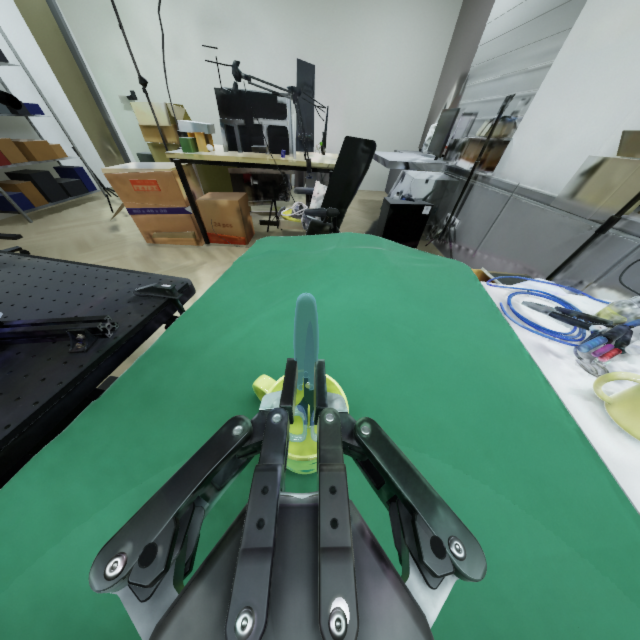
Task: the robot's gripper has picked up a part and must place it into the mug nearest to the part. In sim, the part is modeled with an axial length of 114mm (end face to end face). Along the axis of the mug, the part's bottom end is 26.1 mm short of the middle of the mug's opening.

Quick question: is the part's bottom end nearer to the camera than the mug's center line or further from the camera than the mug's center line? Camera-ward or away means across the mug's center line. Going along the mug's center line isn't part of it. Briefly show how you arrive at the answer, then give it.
Bottom at x=305, y=387, mug at x=305, y=407
Gap along the axis ≈ 26.1 mm
Pushed straight in, it lands at x=306, y=399
Its miss has a component of 8.3 px further from the camera
Scale that way ≈ 1.02 px/mm
Offset = 8.3 / 1.02 = 8.1 mm
Final answer: further
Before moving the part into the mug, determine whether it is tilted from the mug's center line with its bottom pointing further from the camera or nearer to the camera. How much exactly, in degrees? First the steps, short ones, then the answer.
If it were straight, the part would be seen about 26° from end-on
It's seen about 21° from end-on
Its top leans 26 - 21 = 5° nearer to the camera, so its bottom points further from the camera
Final answer: 5 degrees further
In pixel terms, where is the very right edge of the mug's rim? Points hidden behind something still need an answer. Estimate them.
x=345, y=405
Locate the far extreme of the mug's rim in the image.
x=304, y=370
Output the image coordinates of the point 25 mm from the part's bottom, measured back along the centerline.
x=306, y=375
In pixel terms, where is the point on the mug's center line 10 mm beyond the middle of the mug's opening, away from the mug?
x=305, y=403
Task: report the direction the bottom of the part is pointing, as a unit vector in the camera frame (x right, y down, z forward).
[-0.06, 0.65, 0.76]
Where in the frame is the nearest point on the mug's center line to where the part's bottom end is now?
x=305, y=396
